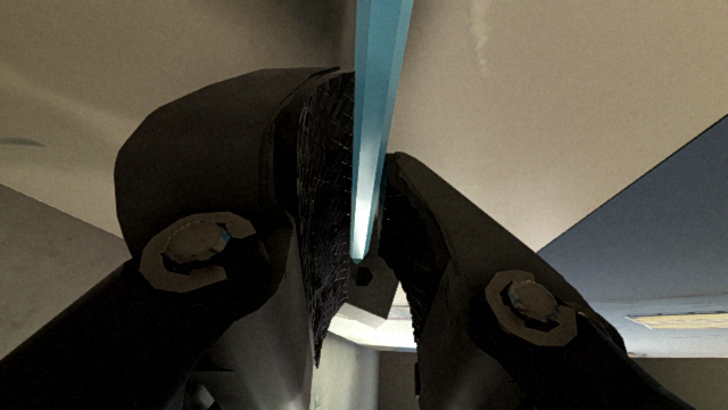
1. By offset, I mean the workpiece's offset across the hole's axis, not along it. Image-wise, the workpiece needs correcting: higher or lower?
Lower
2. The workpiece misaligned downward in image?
No
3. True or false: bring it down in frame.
True
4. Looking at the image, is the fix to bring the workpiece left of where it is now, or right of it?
The fix is to bring it right.
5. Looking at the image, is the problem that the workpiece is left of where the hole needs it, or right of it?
It's left of it.
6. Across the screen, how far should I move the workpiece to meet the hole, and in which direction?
3 mm to the right
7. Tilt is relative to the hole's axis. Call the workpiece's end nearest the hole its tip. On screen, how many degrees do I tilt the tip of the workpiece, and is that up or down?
6°, up
